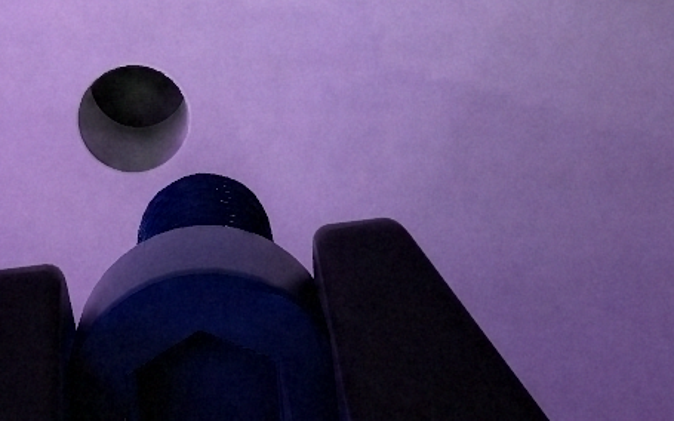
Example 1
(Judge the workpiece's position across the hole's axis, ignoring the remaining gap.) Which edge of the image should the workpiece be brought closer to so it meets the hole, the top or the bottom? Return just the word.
bottom
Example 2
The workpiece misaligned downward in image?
No
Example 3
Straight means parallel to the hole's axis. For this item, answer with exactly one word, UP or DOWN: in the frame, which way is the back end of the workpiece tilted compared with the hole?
UP
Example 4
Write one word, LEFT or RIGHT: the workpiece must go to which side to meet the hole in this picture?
LEFT
